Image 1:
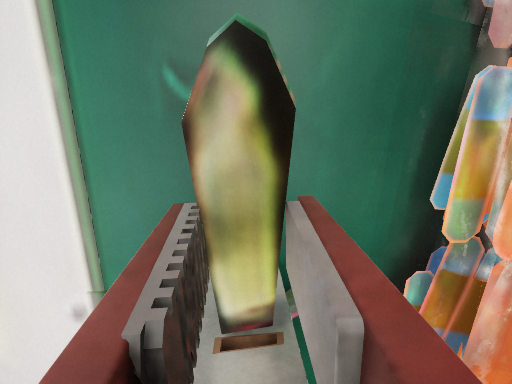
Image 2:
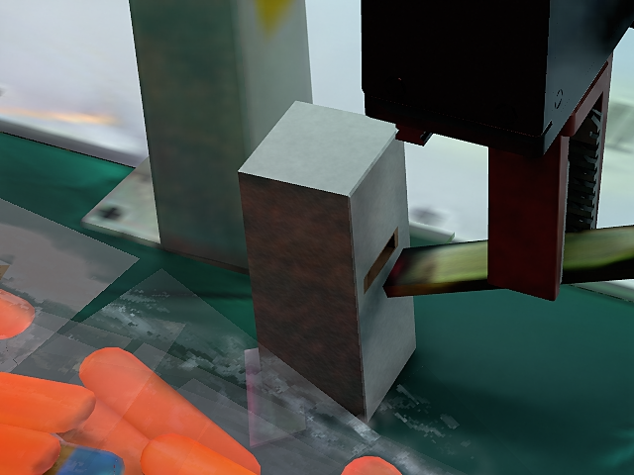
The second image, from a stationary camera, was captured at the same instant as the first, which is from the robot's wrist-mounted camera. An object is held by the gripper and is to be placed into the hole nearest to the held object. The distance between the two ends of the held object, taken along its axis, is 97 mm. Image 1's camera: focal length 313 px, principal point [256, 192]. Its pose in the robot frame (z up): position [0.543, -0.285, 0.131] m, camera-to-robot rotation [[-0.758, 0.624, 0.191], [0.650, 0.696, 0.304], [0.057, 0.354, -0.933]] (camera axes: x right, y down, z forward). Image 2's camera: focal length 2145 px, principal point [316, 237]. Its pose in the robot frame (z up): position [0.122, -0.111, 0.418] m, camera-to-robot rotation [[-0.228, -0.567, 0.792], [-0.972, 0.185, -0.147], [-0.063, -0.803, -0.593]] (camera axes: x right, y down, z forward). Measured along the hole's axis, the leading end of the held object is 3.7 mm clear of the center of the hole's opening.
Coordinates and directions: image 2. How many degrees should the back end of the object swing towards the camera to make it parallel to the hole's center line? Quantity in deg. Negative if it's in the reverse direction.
-14

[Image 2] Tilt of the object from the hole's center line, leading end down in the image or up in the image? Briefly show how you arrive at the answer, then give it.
Leading end at [393, 272]
50 mm back along its center line: [547, 257]
If it were straight, that would be at [559, 311]
The difference has a component of 49.7 px up in the image
At about 3.65 px/mm, that's 49.7 / 3.65 = 13.6 mm
Its back end leans asin(13.6 / 50) = 16° that way, so its leading end points down in the image
=> Down

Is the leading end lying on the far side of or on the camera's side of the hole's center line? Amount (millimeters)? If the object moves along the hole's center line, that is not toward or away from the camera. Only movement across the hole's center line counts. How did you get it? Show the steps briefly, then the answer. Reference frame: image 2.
Image 2: leading end at [393, 272], hole at [381, 259]
Image 1: leading end at [247, 325], hole at [249, 342]
Let g be the gap along the axis, d the offset away from image 2's camera, and s the offset downward in image 2
s ≈ 2.8 mm
In image 2 it looks 4.4 mm out along the axis: 0.94 g + 0.35 d = 4.4
In image 1 it looks -0.2 mm across the axis (right is positive): -0.76 d + 0.65 s = -0.2
Solving: g = 3.7 mm, d = 2.7 mm
=> Far side, 2.7 mm

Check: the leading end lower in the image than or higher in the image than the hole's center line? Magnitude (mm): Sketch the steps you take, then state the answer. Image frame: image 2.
Leading end at [393, 272], hole at [381, 259]
Gap along the axis ≈ 3.7 mm
Pushed straight in, it lands at [382, 270]
Its miss has a component of 9.7 px down in the image
Scale that way ≈ 3.5 px/mm
Offset = 9.7 / 3.5 = 2.8 mm
=> Lower, 2.8 mm
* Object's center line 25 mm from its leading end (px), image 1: [245, 286]
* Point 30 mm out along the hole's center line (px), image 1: [244, 268]
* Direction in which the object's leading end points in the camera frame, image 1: [0.01, 0.74, 0.67]
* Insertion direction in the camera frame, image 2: [-0.90, -0.21, 0.38]
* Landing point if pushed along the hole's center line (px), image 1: [248, 333]
